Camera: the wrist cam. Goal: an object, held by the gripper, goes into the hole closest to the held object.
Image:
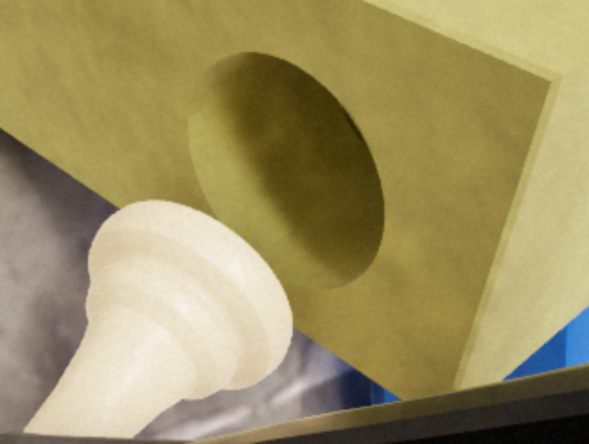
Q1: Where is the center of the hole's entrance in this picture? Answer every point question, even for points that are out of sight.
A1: (278, 176)

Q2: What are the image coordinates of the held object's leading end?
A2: (197, 285)

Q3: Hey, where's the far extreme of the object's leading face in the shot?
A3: (149, 316)

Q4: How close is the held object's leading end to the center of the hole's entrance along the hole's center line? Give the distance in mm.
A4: 10.0 mm

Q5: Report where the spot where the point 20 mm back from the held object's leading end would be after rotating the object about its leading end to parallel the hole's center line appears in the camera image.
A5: (60, 378)

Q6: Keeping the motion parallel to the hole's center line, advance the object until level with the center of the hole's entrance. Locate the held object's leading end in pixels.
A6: (260, 242)

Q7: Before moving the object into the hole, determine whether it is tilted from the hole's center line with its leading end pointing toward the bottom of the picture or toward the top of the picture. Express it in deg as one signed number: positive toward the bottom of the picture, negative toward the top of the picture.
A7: -14

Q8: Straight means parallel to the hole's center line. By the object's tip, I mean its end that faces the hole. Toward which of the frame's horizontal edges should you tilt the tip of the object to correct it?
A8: Toward the bottom edge

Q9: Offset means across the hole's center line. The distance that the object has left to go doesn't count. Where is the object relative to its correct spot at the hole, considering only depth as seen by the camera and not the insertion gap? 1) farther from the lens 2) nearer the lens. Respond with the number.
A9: 1

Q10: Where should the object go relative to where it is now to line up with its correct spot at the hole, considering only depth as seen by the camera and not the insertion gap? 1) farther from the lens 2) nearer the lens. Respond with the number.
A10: 2

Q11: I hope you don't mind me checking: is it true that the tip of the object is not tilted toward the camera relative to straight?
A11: Yes

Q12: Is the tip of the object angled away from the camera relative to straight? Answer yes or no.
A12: yes
